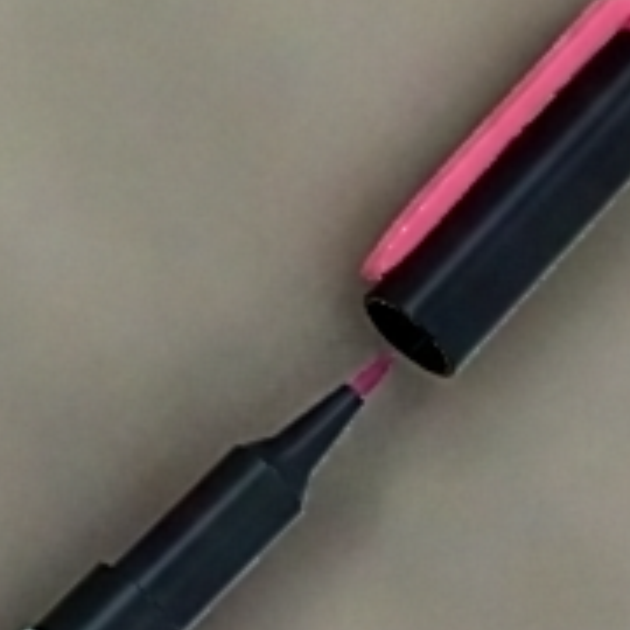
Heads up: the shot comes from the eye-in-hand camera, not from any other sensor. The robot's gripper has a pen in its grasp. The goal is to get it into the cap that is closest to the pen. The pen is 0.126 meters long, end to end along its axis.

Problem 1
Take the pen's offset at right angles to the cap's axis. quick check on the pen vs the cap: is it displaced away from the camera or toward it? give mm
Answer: toward the camera, 1.9 mm
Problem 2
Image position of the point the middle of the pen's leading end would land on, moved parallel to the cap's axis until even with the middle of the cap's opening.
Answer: [412, 333]
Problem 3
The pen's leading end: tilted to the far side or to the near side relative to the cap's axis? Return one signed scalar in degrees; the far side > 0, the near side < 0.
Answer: 3
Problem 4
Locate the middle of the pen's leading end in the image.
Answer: [392, 354]
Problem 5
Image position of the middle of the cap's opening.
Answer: [407, 336]
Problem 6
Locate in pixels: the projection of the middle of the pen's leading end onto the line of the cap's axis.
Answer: [387, 357]
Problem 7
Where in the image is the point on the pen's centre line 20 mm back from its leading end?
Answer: [232, 514]
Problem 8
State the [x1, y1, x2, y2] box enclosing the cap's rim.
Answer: [369, 301, 445, 371]
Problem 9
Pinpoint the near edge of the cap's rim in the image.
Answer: [417, 326]
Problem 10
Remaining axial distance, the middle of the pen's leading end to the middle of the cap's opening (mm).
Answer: 2.6 mm
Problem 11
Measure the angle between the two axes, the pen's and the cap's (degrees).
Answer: 3
